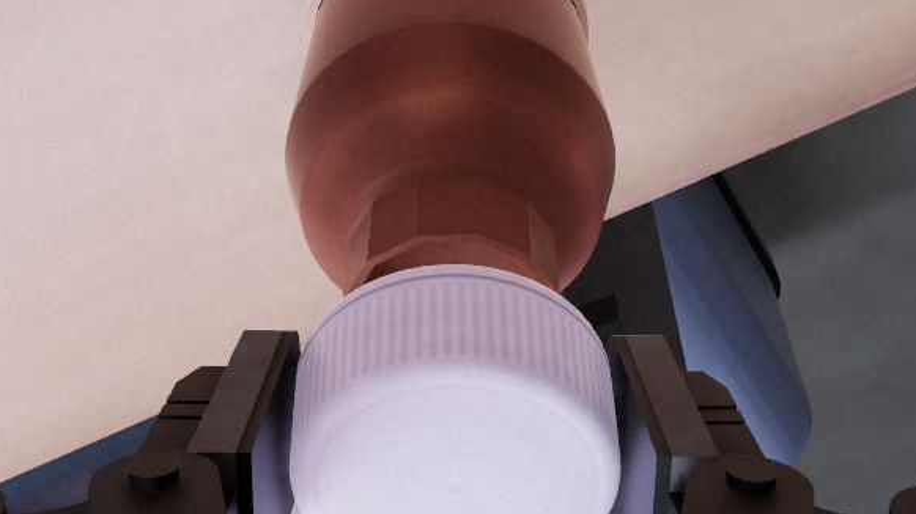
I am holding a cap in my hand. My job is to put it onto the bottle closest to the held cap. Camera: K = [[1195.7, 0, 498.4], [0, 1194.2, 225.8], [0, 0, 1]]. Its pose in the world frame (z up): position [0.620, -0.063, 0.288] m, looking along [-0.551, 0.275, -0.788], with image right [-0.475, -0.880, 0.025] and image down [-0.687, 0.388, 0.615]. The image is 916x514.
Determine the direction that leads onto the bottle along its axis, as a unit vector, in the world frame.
[0.00, 0.00, -1.00]

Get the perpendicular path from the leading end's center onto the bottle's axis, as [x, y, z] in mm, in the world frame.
[-14.2, 8.7, 0.0]

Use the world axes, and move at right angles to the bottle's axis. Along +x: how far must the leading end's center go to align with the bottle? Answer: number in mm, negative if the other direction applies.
-14.2

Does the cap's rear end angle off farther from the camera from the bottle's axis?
No

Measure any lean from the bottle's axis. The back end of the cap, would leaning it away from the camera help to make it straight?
Yes

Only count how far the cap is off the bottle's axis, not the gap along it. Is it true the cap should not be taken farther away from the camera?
No

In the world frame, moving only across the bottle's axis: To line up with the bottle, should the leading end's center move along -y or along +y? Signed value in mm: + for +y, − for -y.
8.7

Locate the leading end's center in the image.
(454, 380)

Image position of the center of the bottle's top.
(452, 319)

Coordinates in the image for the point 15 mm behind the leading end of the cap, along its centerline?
(453, 464)

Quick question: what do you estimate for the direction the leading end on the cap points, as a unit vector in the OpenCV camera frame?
[-0.02, -0.59, 0.81]

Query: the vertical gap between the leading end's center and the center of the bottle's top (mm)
30.5 mm

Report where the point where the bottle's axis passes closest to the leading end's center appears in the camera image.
(450, 463)

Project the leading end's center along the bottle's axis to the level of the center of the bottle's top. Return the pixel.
(455, 239)
